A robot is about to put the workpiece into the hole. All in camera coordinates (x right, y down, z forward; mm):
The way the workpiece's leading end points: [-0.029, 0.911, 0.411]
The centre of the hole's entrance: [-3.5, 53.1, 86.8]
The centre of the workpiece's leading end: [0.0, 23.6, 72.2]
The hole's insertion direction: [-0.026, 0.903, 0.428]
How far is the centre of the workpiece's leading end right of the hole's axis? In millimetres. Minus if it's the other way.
+2.6
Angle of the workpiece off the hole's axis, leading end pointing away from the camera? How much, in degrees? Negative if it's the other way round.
-1
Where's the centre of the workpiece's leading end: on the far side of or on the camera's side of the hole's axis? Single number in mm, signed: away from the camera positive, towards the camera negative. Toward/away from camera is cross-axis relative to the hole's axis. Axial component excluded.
-0.5
